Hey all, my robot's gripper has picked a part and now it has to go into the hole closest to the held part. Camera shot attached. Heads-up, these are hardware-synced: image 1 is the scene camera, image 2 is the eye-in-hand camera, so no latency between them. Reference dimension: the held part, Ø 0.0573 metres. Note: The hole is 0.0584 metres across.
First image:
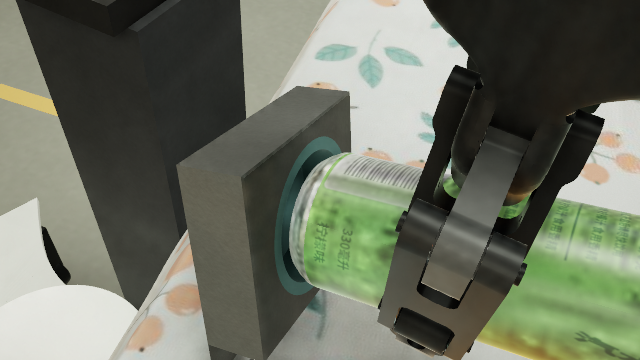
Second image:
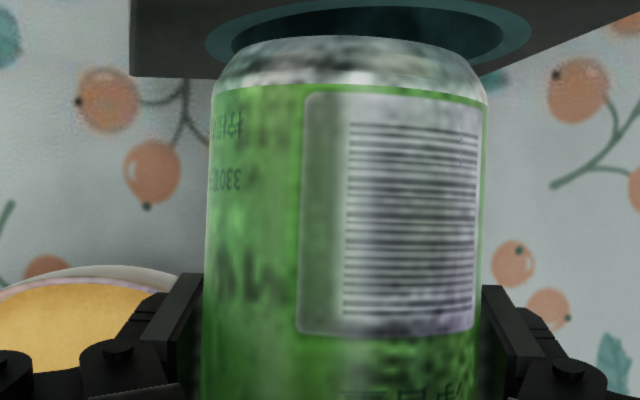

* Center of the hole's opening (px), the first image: (314, 215)
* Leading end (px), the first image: (318, 215)
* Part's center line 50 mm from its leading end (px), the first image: (432, 246)
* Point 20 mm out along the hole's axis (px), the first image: (357, 224)
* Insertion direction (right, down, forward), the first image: [-0.90, -0.16, 0.41]
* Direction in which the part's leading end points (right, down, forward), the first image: [-0.87, -0.21, 0.43]
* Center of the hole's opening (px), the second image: (365, 47)
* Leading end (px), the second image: (350, 63)
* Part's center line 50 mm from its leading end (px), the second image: (340, 300)
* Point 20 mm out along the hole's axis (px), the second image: (367, 138)
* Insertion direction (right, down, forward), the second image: [-0.02, -1.00, 0.03]
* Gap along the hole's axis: 5 mm
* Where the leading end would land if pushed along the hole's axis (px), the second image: (350, 41)
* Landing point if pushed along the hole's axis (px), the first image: (309, 213)
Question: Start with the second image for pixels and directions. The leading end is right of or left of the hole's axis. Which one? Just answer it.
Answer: Left
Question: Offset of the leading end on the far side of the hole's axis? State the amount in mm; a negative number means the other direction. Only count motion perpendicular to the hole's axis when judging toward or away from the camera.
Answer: -5
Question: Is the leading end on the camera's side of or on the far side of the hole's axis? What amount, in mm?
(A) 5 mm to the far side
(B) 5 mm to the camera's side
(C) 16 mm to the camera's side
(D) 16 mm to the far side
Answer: B
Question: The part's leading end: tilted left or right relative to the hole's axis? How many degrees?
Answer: Right, 4°
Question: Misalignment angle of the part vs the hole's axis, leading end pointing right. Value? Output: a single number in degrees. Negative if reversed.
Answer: 4
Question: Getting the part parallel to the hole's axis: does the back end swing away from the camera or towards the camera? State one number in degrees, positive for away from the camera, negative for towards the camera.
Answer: -1
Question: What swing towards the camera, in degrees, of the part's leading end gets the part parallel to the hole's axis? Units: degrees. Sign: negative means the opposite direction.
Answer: -1
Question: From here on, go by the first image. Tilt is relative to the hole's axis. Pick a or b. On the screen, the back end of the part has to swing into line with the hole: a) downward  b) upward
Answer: b
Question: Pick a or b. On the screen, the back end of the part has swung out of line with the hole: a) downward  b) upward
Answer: a
